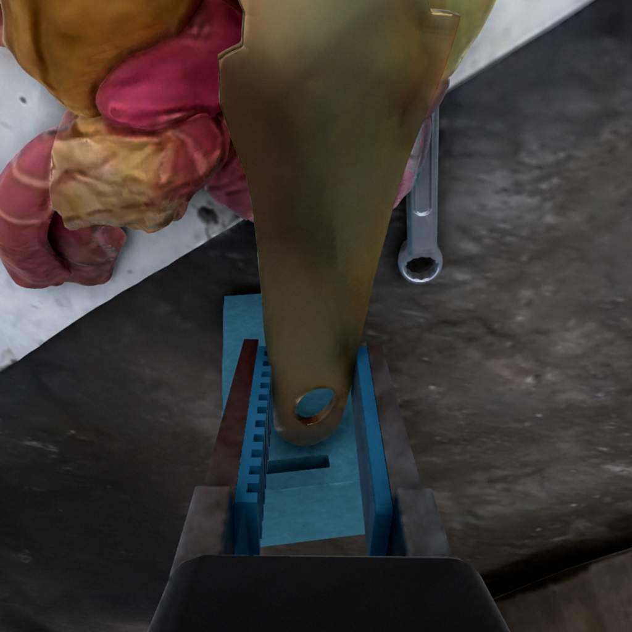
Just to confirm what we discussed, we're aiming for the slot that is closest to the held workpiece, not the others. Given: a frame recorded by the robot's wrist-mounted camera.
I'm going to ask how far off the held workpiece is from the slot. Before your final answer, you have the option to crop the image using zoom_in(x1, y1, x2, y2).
zoom_in(120, 240, 440, 560)
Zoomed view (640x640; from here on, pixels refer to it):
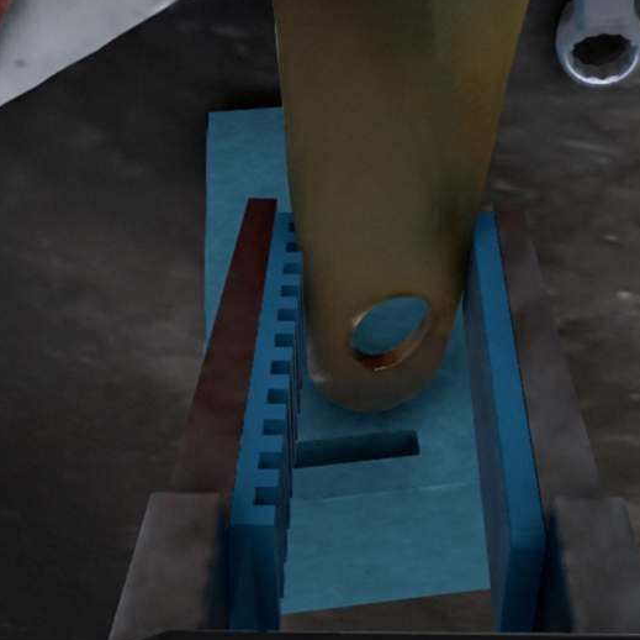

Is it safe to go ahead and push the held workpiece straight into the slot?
Not yet. Move the held workpiece 3.5 mm left and 2.1 mm toward the camera. Then guide it straight in.

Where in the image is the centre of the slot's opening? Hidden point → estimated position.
(350, 449)

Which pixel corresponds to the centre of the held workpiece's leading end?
(373, 405)

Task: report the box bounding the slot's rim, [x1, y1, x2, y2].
[280, 429, 420, 470]

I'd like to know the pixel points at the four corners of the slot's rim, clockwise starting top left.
(280, 443), (416, 429), (420, 454), (282, 470)

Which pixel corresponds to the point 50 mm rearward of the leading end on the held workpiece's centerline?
(384, 138)

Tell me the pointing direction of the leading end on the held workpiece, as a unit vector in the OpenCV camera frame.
[-0.04, 0.74, 0.67]

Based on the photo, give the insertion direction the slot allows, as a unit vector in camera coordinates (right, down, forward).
[0.00, 0.75, 0.66]

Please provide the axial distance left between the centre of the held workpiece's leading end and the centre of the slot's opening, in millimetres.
7.7 mm

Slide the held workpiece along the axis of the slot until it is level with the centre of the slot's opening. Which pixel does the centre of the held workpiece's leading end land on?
(373, 435)
